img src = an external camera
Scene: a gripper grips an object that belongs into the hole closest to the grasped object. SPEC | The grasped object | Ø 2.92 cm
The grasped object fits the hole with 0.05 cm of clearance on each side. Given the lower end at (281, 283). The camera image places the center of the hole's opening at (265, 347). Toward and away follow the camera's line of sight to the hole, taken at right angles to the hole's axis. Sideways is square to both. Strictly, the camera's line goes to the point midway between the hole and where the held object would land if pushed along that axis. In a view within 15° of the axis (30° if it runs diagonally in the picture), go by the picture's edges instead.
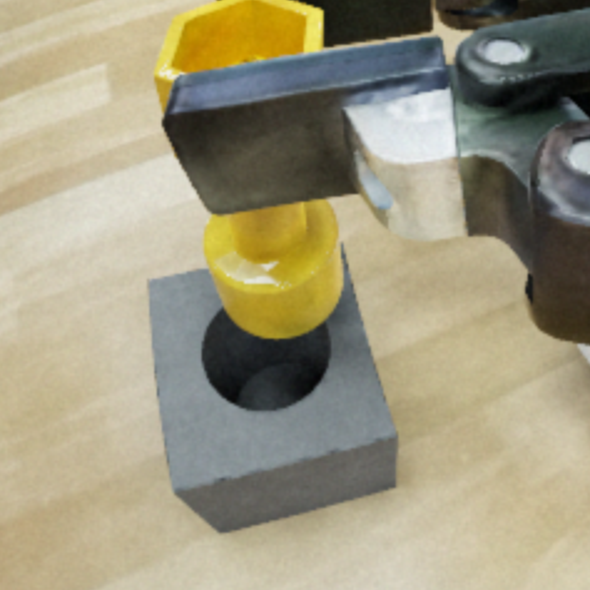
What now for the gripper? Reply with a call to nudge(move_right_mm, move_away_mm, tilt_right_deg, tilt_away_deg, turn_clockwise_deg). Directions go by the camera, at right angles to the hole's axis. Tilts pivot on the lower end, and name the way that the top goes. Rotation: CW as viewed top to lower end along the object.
nudge(-7.2, -12.5, 2, 0, 0)
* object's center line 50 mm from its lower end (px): (250, 119)
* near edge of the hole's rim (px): (282, 409)
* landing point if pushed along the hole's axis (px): (283, 292)
